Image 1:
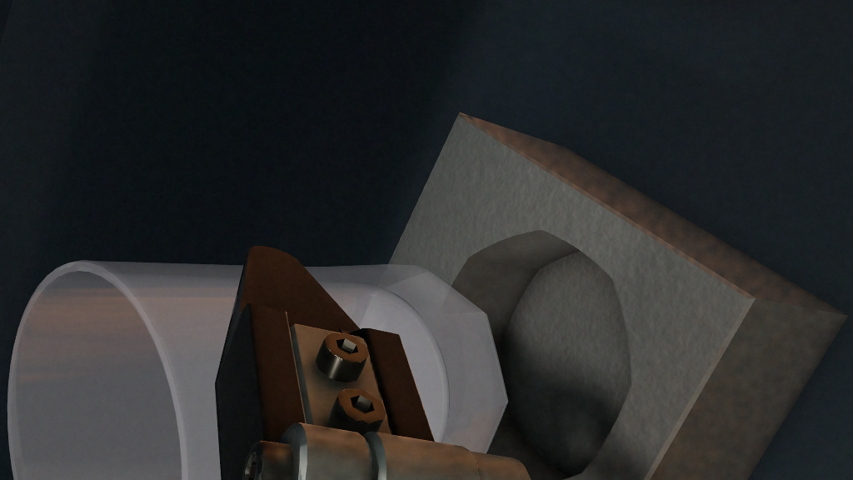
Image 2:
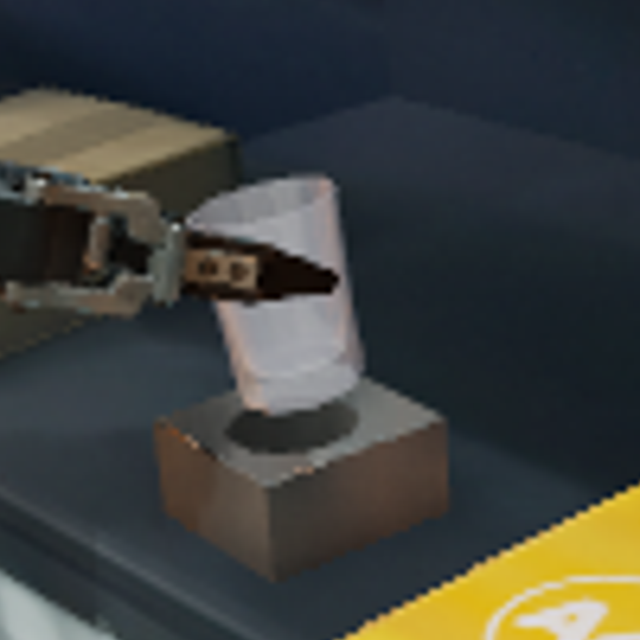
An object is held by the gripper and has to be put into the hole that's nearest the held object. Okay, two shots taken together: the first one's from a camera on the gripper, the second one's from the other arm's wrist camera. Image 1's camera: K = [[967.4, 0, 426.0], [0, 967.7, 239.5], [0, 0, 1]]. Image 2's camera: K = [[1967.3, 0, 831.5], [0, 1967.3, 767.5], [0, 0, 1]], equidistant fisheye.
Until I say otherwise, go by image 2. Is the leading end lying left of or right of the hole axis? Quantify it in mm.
Right, 5.1 mm
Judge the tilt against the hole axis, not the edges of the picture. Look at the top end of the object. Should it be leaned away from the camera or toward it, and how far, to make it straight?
Toward the camera, 3 degrees
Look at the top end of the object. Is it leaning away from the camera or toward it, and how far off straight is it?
Away from the camera, 3 degrees
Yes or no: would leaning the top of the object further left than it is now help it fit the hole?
no
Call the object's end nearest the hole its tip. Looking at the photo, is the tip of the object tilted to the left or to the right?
To the right.
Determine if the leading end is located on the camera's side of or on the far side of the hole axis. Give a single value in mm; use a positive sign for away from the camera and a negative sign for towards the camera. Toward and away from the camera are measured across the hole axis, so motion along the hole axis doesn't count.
20.4
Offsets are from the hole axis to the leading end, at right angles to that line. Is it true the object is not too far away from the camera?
No
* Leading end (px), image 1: x=426, y=377
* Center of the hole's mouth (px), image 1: x=521, y=357
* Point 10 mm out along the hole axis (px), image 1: x=485, y=355
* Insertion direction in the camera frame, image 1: [0.70, 0.13, 0.71]
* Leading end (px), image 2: x=305, y=390
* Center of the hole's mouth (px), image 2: x=293, y=424
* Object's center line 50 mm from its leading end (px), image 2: x=273, y=256
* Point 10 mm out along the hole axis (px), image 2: x=290, y=397
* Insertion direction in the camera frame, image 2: [-0.05, 0.82, 0.57]
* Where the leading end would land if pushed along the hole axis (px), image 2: x=305, y=398
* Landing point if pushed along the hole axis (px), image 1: x=437, y=378
